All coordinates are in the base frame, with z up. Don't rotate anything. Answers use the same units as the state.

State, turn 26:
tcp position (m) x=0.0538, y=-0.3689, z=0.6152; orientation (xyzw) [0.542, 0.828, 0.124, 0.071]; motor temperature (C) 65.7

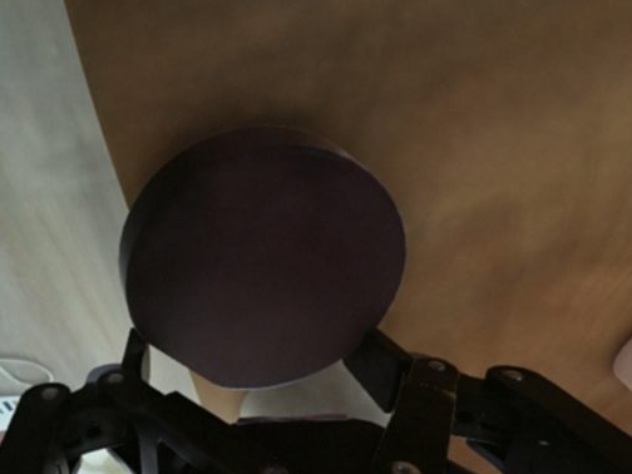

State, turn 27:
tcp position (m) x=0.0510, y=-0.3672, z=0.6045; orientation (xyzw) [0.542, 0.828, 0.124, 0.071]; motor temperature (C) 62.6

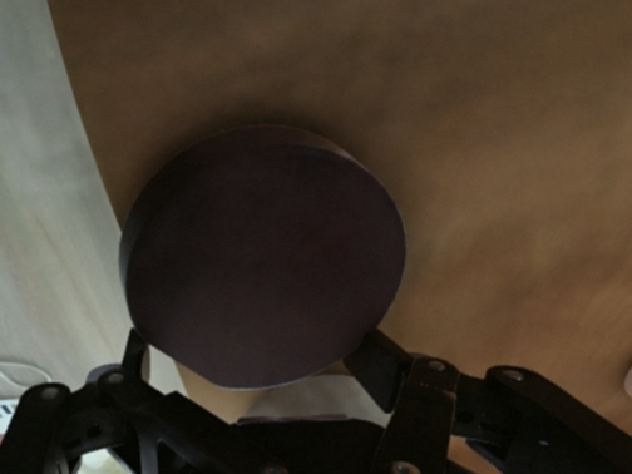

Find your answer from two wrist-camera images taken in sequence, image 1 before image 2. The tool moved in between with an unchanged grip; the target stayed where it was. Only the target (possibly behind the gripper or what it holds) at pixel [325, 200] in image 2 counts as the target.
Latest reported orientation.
[0.542, 0.828, 0.124, 0.071]
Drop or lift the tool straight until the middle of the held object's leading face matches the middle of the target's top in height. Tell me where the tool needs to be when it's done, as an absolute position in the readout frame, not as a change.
x=0.0510, y=-0.3672, z=0.6007
